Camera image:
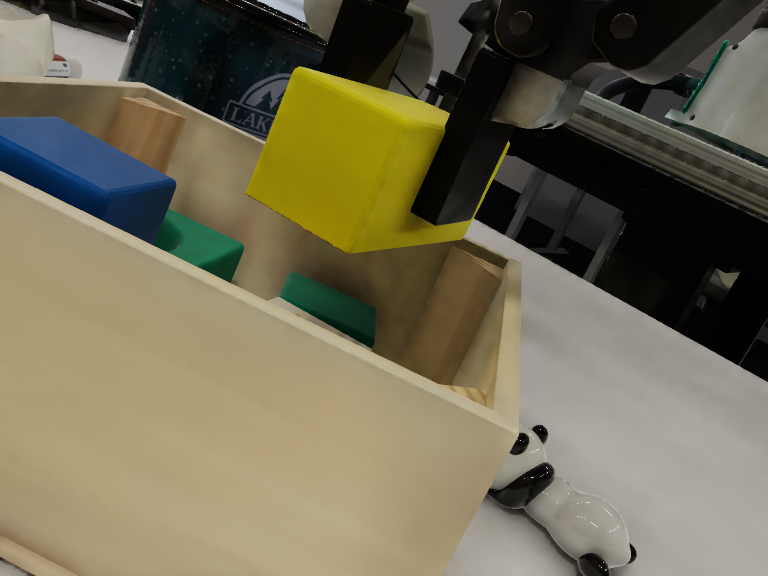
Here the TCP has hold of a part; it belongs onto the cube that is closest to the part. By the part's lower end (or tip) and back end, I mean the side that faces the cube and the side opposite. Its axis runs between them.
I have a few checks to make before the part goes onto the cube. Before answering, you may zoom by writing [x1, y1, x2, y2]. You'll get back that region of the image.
[150, 80, 530, 460]
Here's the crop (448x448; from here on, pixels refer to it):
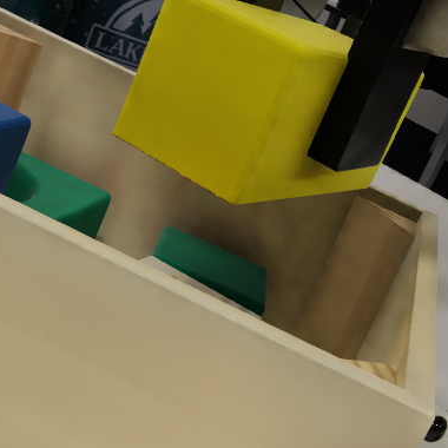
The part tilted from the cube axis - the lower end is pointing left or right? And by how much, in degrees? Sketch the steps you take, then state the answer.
Lower end at (253, 164)
20 mm back along its center line: (292, 71)
If it were straight, that would be at (294, 72)
The difference has a component of 2.1 px left
At about 5.14 px/mm, that's 2.1 / 5.14 = 0.4 mm
Its back end leans asin(0.4 / 20) = 1° that way, so its lower end points right
Answer: Right, 1°
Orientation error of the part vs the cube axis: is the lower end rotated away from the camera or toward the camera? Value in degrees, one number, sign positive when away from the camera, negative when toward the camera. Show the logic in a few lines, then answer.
Lower end at (253, 164)
20 mm back along its center line: (292, 71)
If it were straight, that would be at (294, 72)
The difference has a component of 0.3 px toward the camera
At about 0.54 px/mm, that's 0.3 / 0.54 = 0.6 mm
Its back end leans asin(0.6 / 20) = 2° that way, so its lower end points away from the camera
Answer: 2
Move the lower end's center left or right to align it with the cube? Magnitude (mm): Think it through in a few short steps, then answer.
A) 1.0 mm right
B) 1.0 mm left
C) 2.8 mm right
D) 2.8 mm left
Lower end at (253, 164), cube at (179, 299)
Gap along the axis ≈ 32.0 mm
Pushed straight on, it lands at (193, 300)
Its miss has a component of 13.2 px right
Scale that way ≈ 4.79 px/mm
Offset = 13.2 / 4.79 = 2.8 mm
Answer: D
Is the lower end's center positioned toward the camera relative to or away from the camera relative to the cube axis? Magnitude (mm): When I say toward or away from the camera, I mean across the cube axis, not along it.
Away, 2.5 mm
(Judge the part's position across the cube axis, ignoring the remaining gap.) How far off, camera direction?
2.5 mm too far from the camera.
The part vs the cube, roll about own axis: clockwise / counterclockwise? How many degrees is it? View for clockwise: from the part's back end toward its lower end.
Clockwise, 9°
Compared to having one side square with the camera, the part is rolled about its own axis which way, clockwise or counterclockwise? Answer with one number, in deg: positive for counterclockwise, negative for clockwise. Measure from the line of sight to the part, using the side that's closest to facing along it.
-26
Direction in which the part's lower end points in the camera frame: [-0.38, 0.87, 0.31]
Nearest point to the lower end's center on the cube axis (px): (240, 161)
